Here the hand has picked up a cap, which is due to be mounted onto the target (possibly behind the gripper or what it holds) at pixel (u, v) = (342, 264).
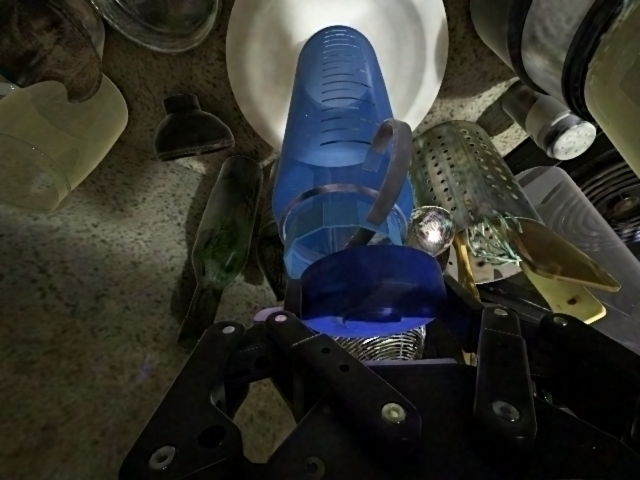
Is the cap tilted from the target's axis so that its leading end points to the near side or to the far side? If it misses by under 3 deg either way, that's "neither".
near side

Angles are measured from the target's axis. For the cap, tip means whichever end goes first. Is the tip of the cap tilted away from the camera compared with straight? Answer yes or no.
no

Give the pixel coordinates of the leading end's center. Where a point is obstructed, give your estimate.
(368, 280)

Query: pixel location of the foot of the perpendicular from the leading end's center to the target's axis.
(343, 282)

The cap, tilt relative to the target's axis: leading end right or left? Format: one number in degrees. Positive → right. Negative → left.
-1.3

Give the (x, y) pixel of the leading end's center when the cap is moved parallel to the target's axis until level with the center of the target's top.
(366, 262)

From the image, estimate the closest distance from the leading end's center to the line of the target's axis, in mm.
13 mm
